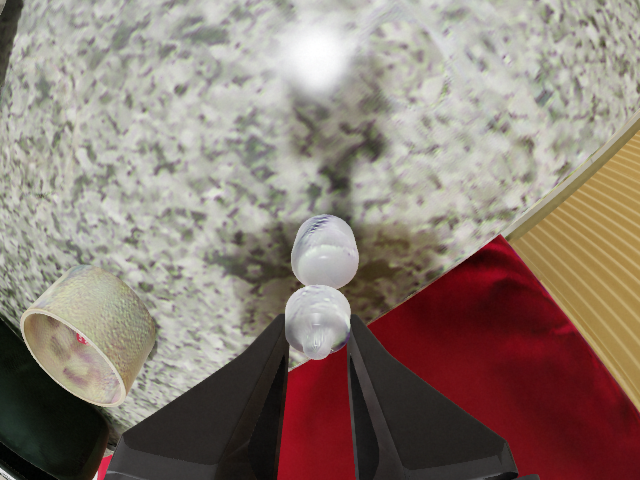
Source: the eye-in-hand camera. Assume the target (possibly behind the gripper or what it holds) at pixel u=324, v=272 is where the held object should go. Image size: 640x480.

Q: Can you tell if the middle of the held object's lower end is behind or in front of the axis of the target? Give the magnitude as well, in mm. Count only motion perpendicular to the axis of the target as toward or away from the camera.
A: 1.9 mm behind
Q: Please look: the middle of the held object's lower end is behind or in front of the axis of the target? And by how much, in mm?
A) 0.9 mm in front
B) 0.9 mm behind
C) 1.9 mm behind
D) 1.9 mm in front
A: C
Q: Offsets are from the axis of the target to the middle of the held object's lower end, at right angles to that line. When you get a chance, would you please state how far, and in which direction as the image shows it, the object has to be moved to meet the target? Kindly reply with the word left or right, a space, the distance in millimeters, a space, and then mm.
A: right 2.0 mm
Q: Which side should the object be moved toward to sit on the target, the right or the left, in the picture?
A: right
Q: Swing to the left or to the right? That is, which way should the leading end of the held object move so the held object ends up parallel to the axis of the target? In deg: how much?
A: 1 degree right
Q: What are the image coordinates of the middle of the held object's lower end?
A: (318, 309)
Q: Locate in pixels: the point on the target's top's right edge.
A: (345, 272)
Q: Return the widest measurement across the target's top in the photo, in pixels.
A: 41
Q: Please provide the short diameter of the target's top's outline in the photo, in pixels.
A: 35
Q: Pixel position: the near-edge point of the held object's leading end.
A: (318, 283)
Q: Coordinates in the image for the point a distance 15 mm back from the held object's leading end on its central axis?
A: (317, 339)
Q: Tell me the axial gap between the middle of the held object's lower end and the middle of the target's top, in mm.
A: 21.9
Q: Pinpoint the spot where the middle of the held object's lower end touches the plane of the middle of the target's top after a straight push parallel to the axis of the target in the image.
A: (319, 276)
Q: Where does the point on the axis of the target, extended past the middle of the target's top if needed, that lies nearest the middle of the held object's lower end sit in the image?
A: (323, 305)
